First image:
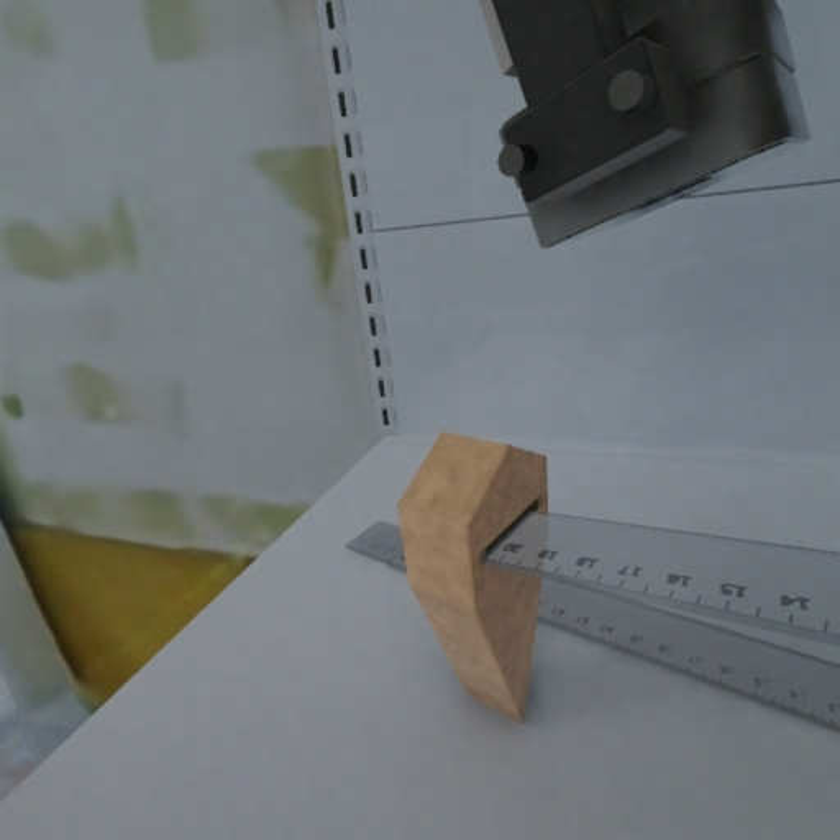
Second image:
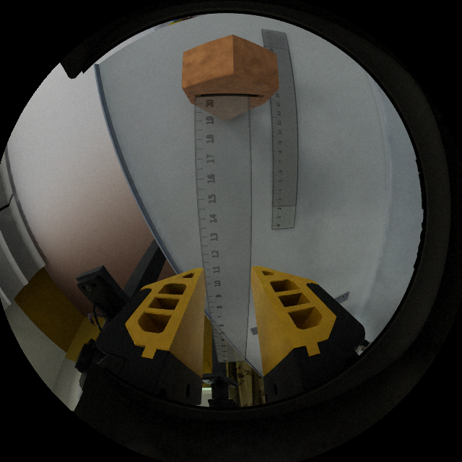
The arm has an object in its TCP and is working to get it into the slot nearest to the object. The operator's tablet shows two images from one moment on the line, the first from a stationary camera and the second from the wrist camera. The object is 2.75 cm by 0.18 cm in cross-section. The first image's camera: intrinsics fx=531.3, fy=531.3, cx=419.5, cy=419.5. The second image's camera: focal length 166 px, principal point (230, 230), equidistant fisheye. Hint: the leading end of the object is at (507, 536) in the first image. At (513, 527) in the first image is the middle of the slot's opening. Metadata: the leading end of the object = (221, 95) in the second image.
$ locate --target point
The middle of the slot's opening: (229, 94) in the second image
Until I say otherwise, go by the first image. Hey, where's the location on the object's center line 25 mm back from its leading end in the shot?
(596, 551)
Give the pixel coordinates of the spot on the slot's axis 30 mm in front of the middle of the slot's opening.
(622, 559)
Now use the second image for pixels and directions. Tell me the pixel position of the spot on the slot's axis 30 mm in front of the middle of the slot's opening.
(230, 148)
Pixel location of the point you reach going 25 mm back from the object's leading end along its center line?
(222, 138)
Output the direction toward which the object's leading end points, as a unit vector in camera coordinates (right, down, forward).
[-0.02, -0.95, -0.31]
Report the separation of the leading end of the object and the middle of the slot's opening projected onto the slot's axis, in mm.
0.3
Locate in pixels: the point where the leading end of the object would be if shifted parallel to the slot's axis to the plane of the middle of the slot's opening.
(221, 95)
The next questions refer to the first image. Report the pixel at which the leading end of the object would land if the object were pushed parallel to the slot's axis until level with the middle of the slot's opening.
(506, 535)
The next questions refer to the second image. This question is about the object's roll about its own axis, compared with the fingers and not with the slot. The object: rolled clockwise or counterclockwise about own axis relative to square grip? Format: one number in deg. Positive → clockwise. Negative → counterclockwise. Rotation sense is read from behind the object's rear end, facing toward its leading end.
2
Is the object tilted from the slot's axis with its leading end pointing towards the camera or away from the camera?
away
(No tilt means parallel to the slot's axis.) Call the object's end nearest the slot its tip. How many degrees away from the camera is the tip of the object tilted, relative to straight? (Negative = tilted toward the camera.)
8°
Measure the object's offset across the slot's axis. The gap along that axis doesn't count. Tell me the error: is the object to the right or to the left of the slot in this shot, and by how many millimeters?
To the left, 3.9 millimeters
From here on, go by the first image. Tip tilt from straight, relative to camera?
5° away from the camera.
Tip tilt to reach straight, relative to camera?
5° toward the camera.
